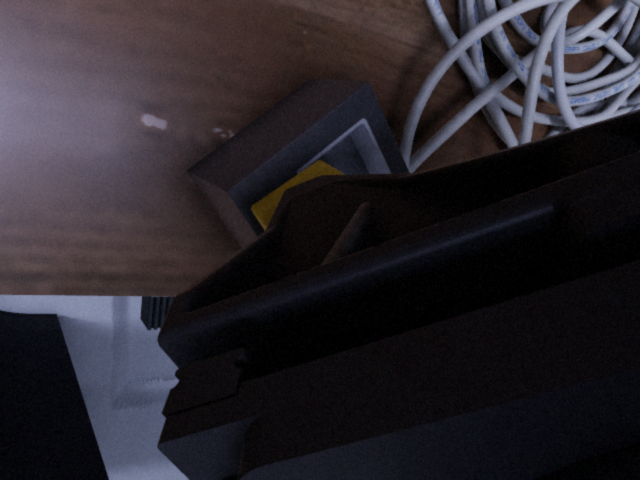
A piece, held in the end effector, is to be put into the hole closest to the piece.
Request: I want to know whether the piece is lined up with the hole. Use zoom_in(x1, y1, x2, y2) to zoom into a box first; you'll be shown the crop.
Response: zoom_in(70, 80, 460, 470)
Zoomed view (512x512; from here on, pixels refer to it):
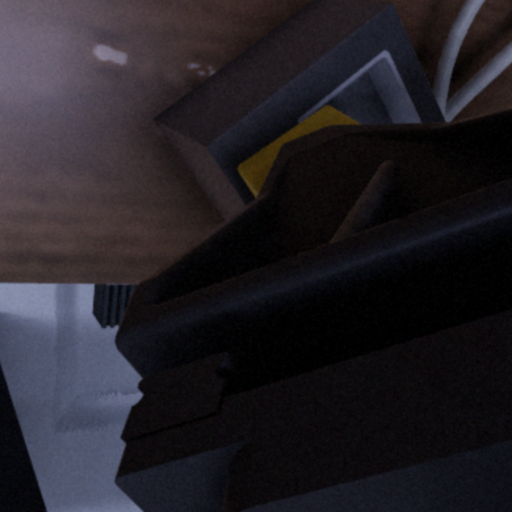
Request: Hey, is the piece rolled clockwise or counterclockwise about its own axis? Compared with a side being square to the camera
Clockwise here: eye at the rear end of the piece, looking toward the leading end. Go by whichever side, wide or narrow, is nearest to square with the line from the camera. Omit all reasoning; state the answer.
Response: clockwise
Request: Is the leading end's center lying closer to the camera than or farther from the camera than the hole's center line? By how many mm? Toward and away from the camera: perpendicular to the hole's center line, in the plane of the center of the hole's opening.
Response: 15 mm closer
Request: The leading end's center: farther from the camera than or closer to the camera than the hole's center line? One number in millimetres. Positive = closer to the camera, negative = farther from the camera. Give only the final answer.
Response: +15
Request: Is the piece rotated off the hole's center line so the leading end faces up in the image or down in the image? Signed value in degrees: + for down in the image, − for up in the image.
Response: -7
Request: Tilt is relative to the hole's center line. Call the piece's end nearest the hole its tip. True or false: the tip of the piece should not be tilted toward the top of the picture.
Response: True
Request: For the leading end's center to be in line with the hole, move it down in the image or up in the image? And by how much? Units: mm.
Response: 15 mm up
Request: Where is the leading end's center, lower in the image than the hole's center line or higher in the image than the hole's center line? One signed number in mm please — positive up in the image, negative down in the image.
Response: -15
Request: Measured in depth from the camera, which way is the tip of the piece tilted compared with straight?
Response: Away from the camera
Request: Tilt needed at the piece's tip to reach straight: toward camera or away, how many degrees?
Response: Toward, 6°
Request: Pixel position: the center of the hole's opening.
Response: (368, 132)
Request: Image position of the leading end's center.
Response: (307, 177)
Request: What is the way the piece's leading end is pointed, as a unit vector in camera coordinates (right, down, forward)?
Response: [-0.39, -0.36, 0.85]
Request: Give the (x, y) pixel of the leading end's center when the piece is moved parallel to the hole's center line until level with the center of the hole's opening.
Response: (296, 172)
